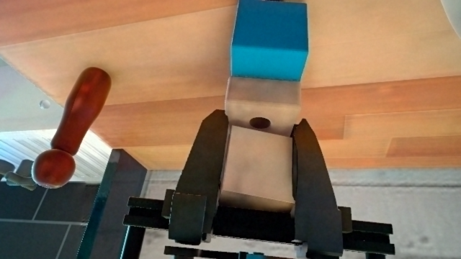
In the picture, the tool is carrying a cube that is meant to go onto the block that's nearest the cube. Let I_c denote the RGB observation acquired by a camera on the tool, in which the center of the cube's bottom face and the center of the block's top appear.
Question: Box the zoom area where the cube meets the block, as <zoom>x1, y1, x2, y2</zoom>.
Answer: <zoom>230, 89, 400, 259</zoom>
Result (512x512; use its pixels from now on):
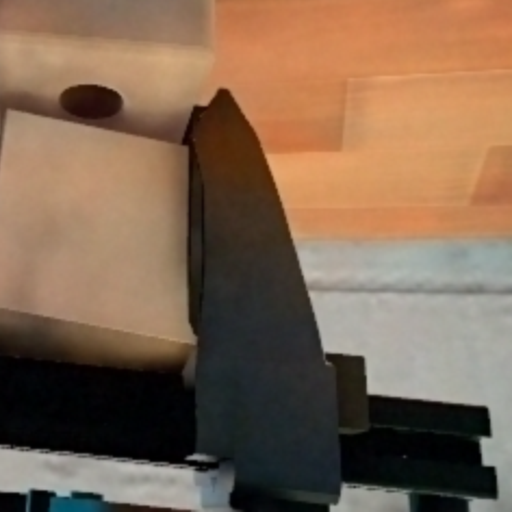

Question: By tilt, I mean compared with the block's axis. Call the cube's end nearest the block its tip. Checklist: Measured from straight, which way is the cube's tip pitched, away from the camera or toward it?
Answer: The tip is pitched 4° away from the camera.

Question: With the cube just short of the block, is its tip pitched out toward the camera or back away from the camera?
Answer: Back away from the camera

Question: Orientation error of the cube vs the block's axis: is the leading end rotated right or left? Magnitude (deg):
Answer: 0 degrees

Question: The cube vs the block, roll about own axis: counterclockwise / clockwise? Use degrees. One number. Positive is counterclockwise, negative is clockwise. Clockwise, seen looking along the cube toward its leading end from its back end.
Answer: -11

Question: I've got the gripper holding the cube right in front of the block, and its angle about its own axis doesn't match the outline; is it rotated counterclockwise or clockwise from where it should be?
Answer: It's rotated 11° clockwise from where it should be.

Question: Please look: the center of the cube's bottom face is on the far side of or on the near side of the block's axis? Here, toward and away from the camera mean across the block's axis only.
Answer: Far side

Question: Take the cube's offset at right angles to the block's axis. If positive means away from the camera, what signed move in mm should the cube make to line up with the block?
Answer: -11.8 mm

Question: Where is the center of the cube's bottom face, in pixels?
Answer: (85, 182)

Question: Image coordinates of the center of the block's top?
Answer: (91, 107)

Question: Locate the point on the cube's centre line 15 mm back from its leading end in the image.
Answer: (78, 273)

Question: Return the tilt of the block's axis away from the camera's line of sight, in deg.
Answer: 57

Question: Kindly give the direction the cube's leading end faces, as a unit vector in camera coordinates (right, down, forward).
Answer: [0.12, -0.80, 0.58]

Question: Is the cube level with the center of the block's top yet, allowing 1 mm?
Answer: No

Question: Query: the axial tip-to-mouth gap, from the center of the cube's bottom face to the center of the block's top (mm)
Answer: 5.8

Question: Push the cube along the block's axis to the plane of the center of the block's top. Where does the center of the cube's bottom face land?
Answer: (87, 149)
